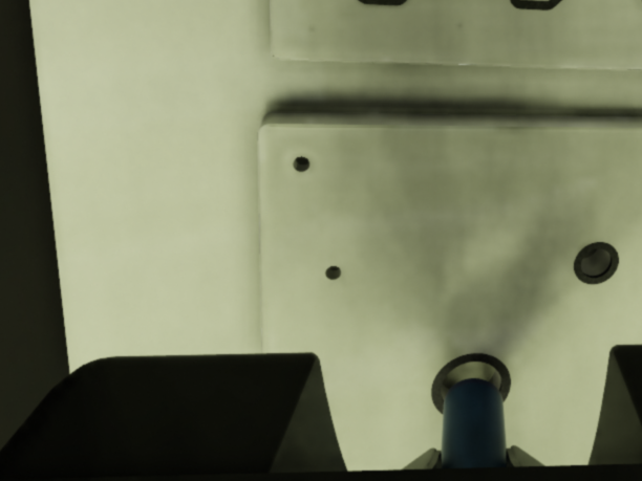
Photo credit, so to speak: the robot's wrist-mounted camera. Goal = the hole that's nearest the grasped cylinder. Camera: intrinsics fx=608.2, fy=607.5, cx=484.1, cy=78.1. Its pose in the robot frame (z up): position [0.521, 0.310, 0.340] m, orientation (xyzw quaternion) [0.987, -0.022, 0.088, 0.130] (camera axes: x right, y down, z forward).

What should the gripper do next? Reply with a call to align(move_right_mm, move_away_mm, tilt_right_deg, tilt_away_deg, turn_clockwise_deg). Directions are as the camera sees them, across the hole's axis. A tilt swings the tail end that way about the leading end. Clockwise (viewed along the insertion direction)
align(0.3, -0.3, 8, 5, 0)
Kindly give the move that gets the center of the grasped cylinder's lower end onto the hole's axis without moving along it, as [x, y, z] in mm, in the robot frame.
[0.3, 0.4, 0.0]
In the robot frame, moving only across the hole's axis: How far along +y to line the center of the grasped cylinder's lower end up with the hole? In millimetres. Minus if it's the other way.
0
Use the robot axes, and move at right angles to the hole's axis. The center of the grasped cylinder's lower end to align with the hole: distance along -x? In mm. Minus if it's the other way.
0
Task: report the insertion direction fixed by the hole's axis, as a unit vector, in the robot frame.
[0.00, 0.00, -1.00]
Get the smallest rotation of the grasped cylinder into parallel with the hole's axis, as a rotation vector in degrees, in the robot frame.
[3, 9, 0]
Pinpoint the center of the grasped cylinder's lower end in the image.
[473, 402]
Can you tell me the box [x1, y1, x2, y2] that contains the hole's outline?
[440, 361, 501, 413]
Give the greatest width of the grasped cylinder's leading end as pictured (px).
59
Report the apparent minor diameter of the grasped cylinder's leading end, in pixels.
51
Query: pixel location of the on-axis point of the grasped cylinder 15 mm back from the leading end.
[473, 447]
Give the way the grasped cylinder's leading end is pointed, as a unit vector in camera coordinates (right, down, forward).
[-0.02, -0.20, 0.98]
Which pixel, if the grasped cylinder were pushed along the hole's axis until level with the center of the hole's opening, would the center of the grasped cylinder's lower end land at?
[470, 389]
